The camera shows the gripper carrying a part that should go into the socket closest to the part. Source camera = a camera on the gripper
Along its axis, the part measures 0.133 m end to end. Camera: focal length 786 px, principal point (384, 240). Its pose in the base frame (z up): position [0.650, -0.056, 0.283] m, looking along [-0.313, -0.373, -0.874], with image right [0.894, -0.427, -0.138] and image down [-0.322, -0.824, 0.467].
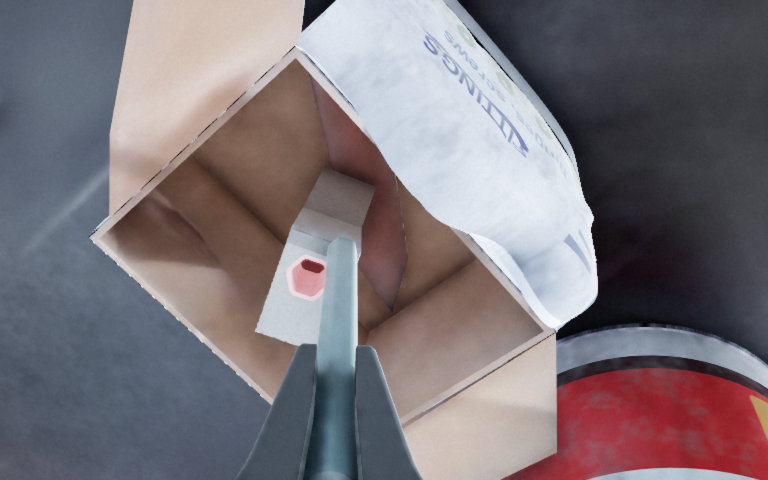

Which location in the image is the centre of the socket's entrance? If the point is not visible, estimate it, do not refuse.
(308, 277)
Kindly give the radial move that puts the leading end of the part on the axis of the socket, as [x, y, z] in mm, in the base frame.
[-12.1, -3.2, 4.3]
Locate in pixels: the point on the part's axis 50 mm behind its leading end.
(339, 320)
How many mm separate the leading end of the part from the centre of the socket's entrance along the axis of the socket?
Can't tell exactly from nearly end-on: roughly 0 to 11 mm. A look from the side would help.
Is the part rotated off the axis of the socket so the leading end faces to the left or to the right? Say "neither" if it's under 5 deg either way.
neither
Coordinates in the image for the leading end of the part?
(342, 250)
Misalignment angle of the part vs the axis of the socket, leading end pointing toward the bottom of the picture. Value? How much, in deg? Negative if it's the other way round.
-8.3
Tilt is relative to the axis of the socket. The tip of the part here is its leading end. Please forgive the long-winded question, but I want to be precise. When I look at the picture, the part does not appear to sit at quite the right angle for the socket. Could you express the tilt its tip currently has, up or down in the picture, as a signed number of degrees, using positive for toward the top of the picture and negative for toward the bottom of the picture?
+8.3°
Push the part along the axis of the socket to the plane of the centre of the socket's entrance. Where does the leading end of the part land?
(342, 248)
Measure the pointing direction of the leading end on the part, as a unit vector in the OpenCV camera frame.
[-0.03, -0.31, 0.95]
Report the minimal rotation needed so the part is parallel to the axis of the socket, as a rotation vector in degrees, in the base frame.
[-7, 3, 1]
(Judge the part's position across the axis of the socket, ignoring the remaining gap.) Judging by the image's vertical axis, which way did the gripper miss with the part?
Up
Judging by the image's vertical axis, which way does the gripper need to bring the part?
Down
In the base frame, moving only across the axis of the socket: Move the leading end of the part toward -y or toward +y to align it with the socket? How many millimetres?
-y, 3.2 mm
